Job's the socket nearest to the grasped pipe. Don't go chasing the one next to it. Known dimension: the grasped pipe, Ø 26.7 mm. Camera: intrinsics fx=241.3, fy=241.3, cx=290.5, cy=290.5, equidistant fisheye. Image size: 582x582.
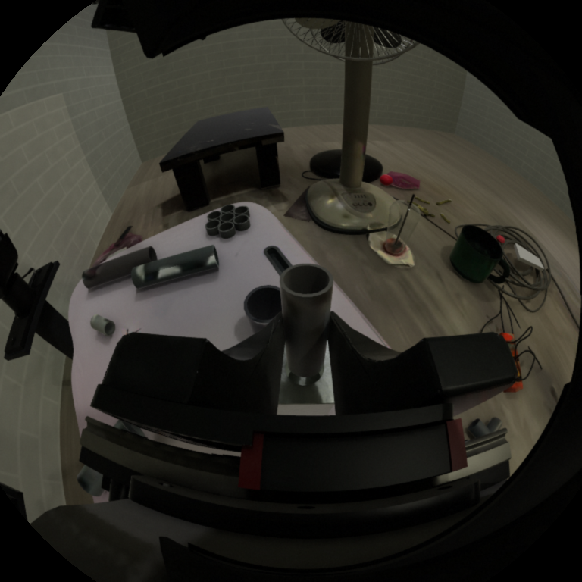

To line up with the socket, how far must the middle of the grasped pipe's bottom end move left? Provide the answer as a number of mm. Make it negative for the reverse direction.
0.6

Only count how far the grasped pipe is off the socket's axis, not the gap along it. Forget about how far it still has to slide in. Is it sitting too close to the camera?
No

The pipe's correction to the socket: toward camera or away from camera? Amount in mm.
Toward camera, 1.6 mm.

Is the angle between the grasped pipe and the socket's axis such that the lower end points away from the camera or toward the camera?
toward

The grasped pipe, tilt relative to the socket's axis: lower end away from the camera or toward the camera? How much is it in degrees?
11 degrees toward
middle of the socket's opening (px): (304, 366)
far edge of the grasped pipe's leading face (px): (305, 346)
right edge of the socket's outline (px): (324, 367)
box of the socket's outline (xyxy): [285, 349, 324, 385]
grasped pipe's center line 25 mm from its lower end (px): (305, 340)
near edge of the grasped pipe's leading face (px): (305, 377)
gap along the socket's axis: 7.5 mm
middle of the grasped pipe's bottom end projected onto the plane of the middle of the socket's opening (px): (305, 364)
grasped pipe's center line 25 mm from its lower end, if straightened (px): (306, 347)
